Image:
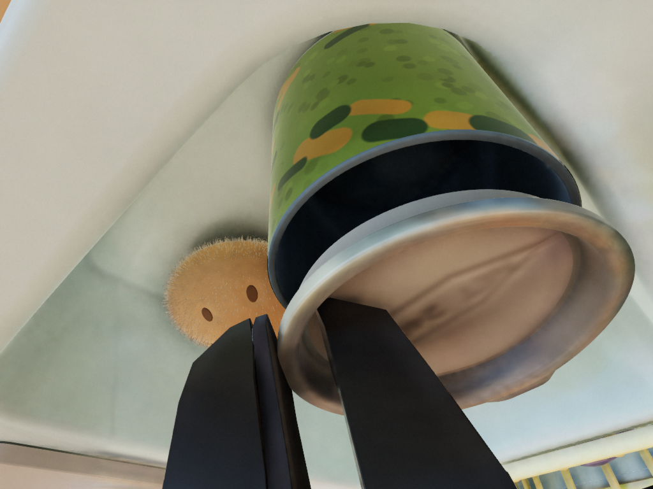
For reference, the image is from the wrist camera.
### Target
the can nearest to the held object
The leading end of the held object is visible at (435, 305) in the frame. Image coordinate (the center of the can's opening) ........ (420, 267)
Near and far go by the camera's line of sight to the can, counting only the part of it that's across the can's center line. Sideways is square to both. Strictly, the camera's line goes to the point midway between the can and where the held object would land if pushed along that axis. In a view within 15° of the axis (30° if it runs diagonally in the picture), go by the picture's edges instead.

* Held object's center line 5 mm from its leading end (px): (443, 326)
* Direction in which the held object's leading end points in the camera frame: [-0.14, -0.69, 0.71]
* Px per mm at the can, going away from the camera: 3.0
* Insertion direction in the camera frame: [-0.07, -0.72, 0.69]
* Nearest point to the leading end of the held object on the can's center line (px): (428, 294)
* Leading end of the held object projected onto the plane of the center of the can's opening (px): (426, 279)
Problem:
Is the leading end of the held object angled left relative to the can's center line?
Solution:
Yes
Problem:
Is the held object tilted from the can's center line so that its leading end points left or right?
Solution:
Left
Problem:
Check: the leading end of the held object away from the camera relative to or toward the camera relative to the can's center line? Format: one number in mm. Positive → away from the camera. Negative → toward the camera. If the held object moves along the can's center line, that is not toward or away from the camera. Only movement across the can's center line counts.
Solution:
4.7
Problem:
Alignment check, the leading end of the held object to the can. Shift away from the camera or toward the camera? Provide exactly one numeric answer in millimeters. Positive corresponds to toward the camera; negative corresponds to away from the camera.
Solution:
4.7
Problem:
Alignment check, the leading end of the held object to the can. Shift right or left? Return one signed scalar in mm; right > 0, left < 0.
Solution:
-0.5
